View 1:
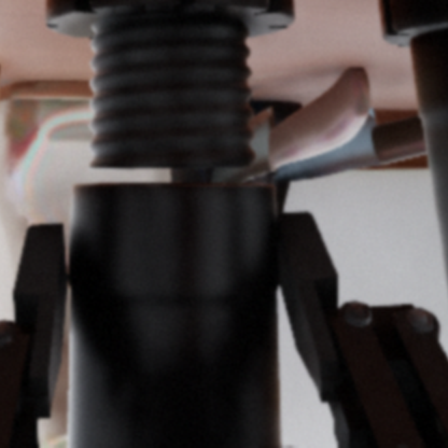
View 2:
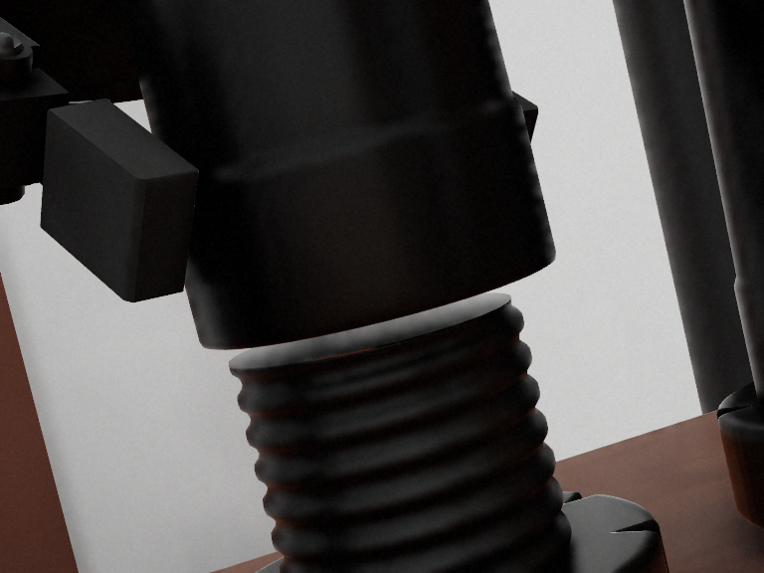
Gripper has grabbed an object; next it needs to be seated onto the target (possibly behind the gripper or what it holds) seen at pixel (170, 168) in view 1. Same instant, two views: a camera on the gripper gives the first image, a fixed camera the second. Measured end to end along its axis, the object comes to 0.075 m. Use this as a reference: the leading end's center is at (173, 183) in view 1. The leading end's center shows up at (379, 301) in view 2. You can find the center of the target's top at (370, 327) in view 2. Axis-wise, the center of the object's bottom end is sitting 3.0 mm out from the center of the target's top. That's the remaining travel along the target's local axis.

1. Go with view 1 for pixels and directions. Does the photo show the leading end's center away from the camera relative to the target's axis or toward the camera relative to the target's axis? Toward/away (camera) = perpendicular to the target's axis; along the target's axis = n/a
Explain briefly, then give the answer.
View 1: leading end at (173, 183), target at (170, 168)
View 2: leading end at (379, 301), target at (370, 327)
Let g be the gap along the axis, d the offset away from view 1's camera, and s the offset to the right in view 1
s ≈ 0.5 mm
In view 1 it looks 3.0 mm out along the axis: 1.0 g = 3.0
In view 2 it looks 1.8 mm across the axis (right is positive): 0.63 d + 0.78 s = 1.8
Solving: g = 3.0 mm, d = 2.2 mm
Answer: away

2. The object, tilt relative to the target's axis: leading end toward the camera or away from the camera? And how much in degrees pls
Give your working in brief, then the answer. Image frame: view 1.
If it were straight, the object would be seen about 91° from end-on
It's seen about 91° from end-on
Its back end leans 91 - 91 = 0°
Answer: 0 deg

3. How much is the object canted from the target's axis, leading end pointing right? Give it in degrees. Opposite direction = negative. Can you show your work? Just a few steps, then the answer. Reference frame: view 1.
Leading end at (173, 183)
30 mm back along its center line: (174, 346)
If it were straight, that would be at (176, 346)
The difference has a component of 2.2 px left
At about 5.01 px/mm, that's 2.2 / 5.01 = 0.4 mm
Its back end leans asin(0.4 / 30) = 1° that way, so its leading end points right
Answer: 1

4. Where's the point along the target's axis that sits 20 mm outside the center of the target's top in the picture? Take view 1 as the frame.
(172, 274)

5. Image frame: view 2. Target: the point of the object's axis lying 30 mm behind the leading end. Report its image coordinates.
(316, 52)

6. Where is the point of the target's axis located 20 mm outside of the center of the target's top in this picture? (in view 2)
(331, 164)

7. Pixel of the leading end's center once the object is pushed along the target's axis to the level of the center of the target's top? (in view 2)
(384, 325)

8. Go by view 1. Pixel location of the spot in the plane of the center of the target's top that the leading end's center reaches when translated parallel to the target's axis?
(173, 168)

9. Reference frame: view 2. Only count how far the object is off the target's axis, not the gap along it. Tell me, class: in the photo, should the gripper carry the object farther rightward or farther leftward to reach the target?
It should carry it farther leftward.

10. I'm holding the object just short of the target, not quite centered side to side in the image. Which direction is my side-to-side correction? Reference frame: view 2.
Leftward.

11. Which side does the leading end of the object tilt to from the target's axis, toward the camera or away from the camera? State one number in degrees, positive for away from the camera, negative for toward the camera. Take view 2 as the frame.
0
